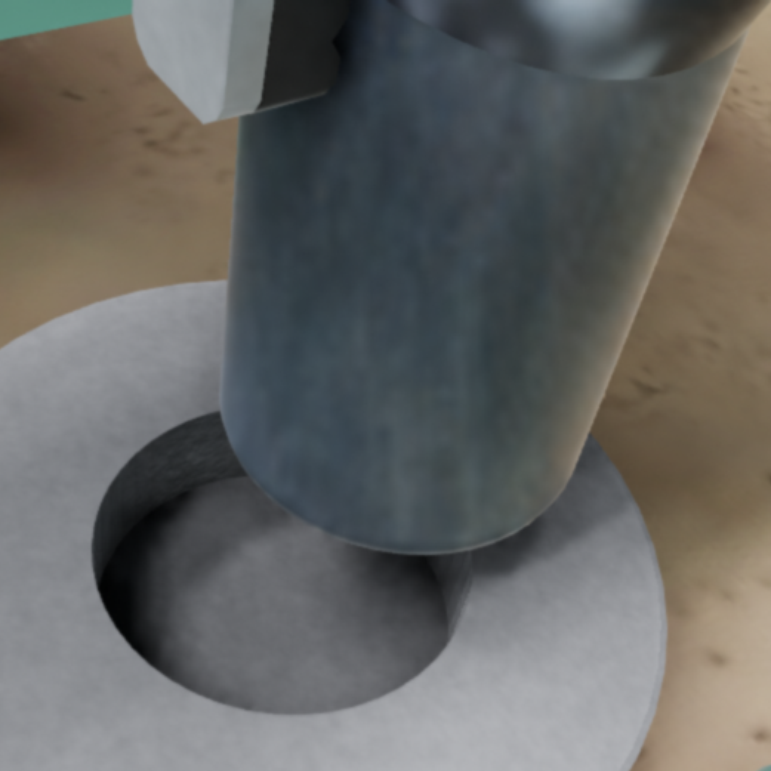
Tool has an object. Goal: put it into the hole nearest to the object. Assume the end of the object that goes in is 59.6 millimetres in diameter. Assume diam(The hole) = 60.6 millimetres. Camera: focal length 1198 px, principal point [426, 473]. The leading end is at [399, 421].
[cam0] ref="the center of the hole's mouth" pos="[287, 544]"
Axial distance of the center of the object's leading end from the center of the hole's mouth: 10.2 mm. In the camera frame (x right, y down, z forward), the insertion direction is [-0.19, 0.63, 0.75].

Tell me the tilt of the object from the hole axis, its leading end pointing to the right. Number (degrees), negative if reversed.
1

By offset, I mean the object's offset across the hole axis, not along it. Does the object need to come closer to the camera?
Yes.

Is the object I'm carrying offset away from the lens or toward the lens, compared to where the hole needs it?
It's offset away from the lens.

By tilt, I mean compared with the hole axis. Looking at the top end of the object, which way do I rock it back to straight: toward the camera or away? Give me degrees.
Toward the camera, 2°

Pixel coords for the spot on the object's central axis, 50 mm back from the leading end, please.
[457, 167]

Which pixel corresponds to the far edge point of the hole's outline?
[321, 410]

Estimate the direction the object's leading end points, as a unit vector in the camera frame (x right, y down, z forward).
[-0.18, 0.66, 0.73]

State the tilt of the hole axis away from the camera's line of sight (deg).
37°

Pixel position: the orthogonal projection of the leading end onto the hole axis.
[294, 506]

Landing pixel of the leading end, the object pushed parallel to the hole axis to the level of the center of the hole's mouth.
[389, 461]

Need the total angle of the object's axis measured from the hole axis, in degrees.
2°
